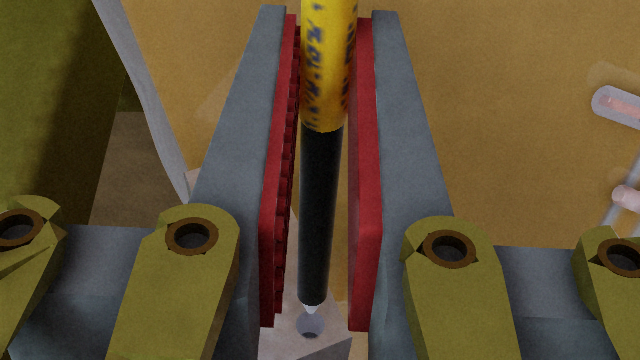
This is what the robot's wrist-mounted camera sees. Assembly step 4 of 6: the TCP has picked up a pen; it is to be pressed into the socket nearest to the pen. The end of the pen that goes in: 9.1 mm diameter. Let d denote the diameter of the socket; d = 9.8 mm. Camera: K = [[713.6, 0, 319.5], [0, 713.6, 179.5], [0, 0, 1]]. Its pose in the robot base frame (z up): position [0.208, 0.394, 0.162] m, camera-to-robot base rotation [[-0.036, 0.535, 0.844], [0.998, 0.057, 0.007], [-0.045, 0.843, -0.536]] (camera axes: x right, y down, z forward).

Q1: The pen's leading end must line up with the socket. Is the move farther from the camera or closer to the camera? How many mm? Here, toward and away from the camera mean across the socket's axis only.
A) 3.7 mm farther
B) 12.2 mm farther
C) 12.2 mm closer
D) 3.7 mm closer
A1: A

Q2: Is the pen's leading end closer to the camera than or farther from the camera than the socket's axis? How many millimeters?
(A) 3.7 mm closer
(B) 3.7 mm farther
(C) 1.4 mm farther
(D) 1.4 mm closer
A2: A

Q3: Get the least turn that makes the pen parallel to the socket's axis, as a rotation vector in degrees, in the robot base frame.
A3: [0, 3, 0]

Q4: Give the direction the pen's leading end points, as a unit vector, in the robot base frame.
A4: [1.00, 0.00, 0.06]

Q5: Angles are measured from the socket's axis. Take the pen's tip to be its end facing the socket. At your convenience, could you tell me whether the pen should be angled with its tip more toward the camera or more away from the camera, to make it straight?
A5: Away

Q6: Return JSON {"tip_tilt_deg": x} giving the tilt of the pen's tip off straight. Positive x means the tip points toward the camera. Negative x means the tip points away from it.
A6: {"tip_tilt_deg": 3}

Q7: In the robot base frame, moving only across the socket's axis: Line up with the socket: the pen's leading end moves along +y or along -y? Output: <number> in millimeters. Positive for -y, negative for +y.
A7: -0.1
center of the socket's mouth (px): [310, 324]
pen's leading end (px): [310, 312]
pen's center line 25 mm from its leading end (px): [313, 274]
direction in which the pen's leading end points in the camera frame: [-0.04, 0.58, 0.81]
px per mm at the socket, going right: 2.9
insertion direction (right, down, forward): [-0.04, 0.53, 0.84]
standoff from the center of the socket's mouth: 20.6 mm
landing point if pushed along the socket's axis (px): [309, 335]
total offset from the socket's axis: 3.7 mm
